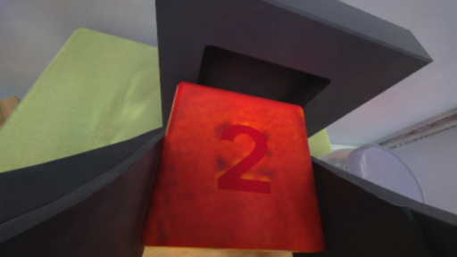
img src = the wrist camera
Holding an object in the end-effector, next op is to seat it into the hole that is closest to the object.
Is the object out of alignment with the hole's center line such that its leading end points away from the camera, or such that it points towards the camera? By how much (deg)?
Towards, 2°
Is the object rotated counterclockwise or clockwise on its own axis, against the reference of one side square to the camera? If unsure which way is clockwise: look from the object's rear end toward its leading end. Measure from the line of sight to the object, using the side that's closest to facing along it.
Clockwise
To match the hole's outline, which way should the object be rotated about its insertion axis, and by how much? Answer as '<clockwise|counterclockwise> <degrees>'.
clockwise 2
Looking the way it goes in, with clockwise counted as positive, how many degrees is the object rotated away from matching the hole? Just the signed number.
-2
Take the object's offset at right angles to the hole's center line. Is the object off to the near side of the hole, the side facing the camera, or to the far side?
far
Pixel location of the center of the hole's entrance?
(248, 104)
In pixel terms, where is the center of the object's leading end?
(229, 122)
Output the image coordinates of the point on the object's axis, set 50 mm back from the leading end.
(223, 211)
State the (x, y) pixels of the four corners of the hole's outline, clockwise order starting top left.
(204, 43), (333, 80), (270, 135), (189, 121)
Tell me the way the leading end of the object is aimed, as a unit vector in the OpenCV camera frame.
[0.06, -0.89, 0.46]
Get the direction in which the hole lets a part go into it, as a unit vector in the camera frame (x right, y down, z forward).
[0.03, -0.87, 0.49]
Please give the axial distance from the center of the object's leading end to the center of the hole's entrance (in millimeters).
8 mm
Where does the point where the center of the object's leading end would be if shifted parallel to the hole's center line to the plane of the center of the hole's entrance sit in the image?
(229, 111)
